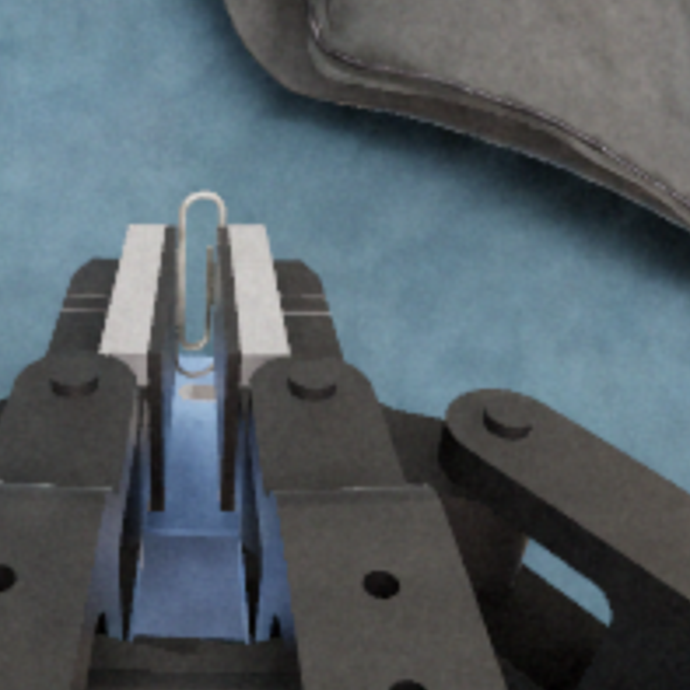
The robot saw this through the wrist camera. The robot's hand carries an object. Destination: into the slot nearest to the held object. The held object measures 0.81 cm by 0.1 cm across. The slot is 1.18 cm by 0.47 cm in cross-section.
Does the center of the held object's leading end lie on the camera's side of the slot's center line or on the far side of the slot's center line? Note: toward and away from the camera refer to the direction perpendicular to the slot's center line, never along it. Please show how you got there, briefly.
Leading end at (196, 377), slot at (220, 393)
Gap along the axis ≈ 9.9 mm
Pushed straight in, it lands at (195, 430)
Its miss has a component of 38.2 px towards the camera
Scale that way ≈ 3.2 px/mm
Offset = 38.2 / 3.2 = 11.9 mm
So: Camera's side
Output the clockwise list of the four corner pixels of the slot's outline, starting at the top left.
(186, 384), (253, 387), (254, 401), (185, 398)
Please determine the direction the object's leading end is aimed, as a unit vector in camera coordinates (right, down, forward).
[-0.01, 0.90, 0.43]
